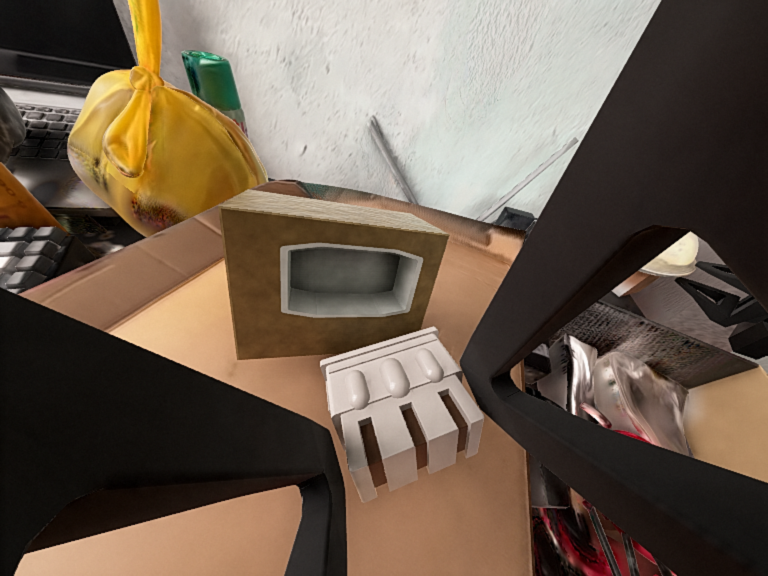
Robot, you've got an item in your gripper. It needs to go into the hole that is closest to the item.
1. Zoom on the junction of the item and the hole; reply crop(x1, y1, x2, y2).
crop(150, 150, 550, 550)
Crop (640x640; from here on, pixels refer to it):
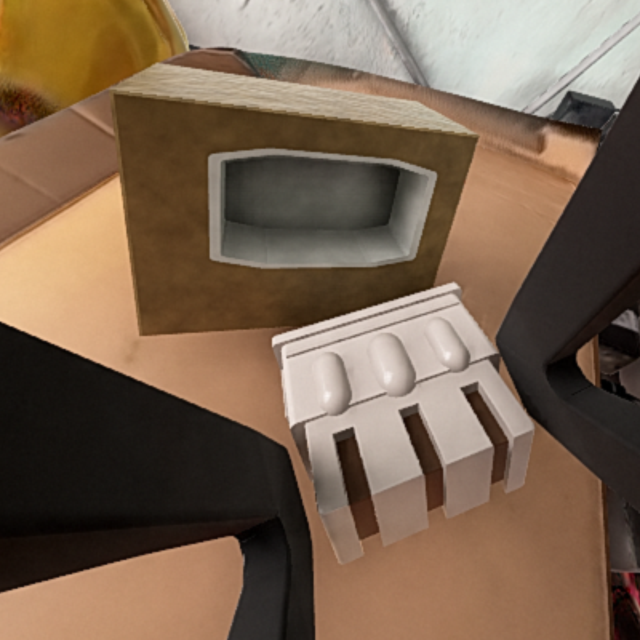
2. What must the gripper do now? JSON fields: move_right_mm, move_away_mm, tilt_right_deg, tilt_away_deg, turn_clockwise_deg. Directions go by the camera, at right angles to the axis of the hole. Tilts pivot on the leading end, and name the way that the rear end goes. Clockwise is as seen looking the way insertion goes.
{"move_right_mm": 0.3, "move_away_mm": -29.3, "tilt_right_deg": -1, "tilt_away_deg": 0, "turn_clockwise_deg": 17}
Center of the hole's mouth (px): (327,214)
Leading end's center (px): (373,339)
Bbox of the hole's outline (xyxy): [220, 149, 431, 264]
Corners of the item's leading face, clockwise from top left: (270,336), (456,280), (456,342), (292,397)
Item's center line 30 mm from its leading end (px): (425,469)
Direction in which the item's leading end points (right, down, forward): [-0.29, -0.47, 0.83]
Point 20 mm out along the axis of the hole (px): (347,266)
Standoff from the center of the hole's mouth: 12 mm
